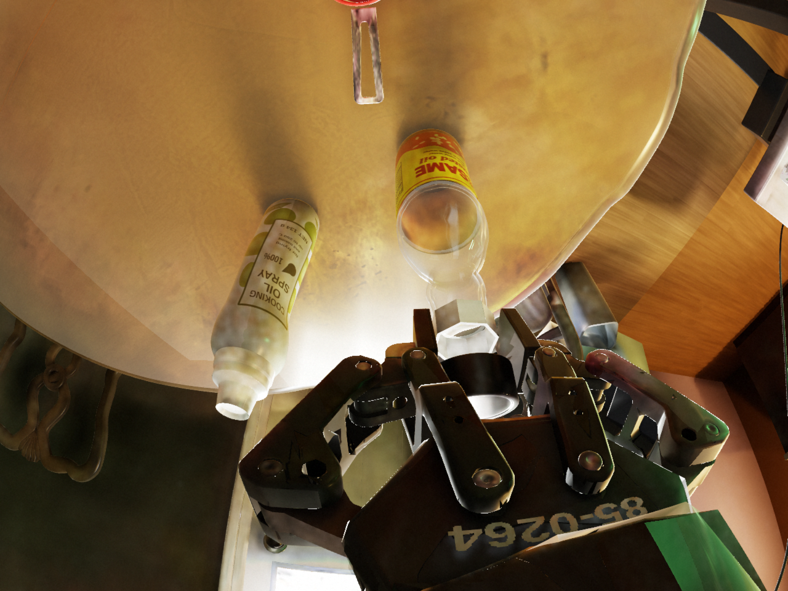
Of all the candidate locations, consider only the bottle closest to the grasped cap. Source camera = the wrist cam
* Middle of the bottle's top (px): (465, 343)
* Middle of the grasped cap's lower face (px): (470, 371)
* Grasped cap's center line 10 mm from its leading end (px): (472, 394)
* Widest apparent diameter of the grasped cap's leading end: 85 px
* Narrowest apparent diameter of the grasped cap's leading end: 35 px
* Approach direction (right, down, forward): [0.00, -0.70, 0.72]
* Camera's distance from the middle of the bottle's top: 17.0 cm
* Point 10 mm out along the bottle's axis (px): (468, 361)
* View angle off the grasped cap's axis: 66°
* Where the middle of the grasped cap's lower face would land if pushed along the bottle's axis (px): (464, 338)
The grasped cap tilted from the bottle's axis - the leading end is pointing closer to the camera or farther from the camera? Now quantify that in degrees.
9° closer
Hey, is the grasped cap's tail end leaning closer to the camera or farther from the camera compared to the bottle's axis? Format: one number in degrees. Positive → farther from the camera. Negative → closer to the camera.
9
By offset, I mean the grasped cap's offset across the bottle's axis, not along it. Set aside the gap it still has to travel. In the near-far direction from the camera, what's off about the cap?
It's too near the camera.
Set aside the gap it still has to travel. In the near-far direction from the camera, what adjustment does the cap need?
Move it farther from the camera.
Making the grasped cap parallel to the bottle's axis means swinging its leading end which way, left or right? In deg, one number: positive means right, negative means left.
-1
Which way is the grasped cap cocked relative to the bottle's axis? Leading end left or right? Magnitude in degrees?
1° right
